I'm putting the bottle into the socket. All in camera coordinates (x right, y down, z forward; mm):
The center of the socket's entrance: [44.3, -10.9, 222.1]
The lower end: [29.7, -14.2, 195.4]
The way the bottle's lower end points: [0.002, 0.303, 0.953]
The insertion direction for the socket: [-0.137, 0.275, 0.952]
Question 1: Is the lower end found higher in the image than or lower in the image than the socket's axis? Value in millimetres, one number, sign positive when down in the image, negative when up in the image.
4.2

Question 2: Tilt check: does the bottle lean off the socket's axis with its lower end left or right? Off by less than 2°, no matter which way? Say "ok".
Right

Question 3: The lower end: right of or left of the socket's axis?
Left

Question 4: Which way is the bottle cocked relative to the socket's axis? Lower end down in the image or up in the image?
Down
